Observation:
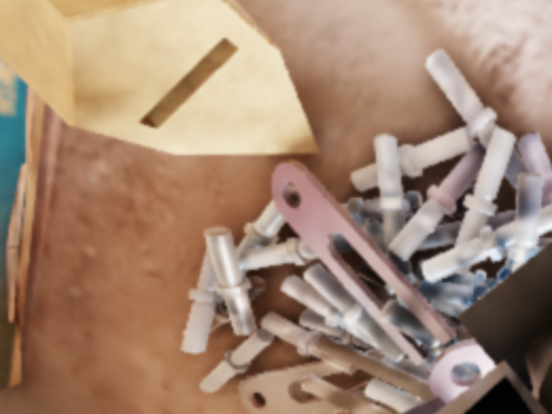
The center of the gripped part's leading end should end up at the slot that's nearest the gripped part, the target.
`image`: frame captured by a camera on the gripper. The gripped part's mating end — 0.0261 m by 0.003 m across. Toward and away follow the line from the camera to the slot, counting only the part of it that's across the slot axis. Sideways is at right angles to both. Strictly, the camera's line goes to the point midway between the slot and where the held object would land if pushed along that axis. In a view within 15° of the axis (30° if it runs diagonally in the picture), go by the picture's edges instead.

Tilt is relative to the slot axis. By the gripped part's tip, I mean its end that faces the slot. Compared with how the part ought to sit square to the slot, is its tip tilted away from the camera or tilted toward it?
Toward it
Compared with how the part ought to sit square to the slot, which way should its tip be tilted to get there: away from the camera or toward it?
Away from the camera
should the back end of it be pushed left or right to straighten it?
left
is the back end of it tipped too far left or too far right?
right
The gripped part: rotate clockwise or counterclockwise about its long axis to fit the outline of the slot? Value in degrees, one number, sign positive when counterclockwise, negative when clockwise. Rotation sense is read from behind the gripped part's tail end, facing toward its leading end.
-9
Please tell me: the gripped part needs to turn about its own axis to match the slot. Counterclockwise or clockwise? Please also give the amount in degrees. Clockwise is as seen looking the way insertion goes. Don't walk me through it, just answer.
clockwise, 9°
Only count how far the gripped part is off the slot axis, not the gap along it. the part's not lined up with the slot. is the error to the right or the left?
to the right
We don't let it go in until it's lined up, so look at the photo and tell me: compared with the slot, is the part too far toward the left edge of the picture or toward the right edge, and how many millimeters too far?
Toward the right edge, 1 mm
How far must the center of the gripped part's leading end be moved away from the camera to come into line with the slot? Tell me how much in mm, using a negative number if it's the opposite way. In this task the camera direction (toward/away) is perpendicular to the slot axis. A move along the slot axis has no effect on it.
-13
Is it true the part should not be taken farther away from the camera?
Yes
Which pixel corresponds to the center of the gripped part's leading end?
x=444, y=351
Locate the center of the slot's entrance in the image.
x=189, y=84
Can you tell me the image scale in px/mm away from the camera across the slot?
3.8
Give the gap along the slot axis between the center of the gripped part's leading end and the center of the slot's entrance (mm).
88 mm
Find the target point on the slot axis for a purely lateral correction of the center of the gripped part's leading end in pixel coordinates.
x=447, y=360
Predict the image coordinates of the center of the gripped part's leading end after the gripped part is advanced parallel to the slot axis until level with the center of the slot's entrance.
x=223, y=114
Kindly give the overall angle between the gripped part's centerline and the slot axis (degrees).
14°
